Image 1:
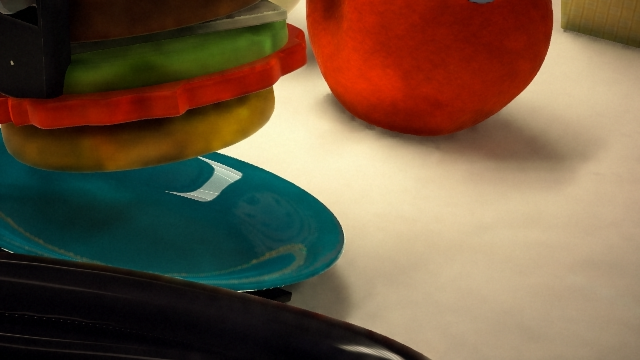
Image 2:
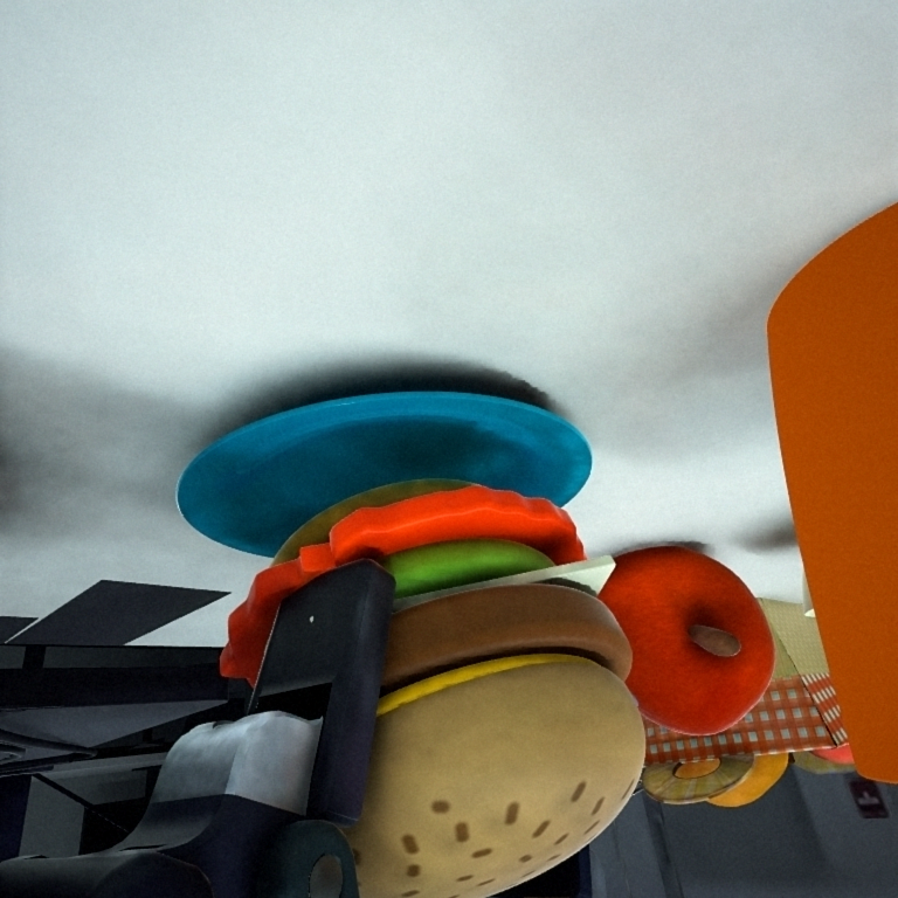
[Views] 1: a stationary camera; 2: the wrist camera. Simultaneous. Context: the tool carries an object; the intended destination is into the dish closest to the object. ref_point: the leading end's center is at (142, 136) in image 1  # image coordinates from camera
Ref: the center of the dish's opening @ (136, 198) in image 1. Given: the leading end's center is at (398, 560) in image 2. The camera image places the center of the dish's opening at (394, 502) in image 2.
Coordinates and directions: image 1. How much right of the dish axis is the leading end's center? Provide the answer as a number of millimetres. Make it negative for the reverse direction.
-1.0
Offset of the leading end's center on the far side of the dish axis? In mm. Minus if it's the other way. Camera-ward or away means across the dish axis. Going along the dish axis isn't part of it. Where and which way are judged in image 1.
-0.8
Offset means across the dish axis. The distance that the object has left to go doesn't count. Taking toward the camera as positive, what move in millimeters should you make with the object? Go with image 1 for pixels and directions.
-0.8 mm
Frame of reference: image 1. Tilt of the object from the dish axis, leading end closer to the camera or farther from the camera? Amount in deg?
Closer, 1 deg
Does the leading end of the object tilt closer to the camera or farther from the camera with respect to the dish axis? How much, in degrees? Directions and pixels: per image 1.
Closer, 1 deg
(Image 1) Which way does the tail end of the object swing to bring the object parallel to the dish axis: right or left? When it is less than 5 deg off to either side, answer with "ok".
Right
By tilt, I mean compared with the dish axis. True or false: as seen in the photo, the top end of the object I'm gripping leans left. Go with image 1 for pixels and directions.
True
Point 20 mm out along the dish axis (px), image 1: (151, 116)
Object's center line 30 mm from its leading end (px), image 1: (121, 7)
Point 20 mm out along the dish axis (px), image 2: (401, 581)
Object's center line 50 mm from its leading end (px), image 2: (459, 787)
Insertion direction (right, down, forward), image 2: [-0.13, -0.88, 0.45]
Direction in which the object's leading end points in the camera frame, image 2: [-0.28, -0.69, 0.67]
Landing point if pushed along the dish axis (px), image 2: (392, 501)
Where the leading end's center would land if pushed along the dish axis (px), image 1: (131, 198)
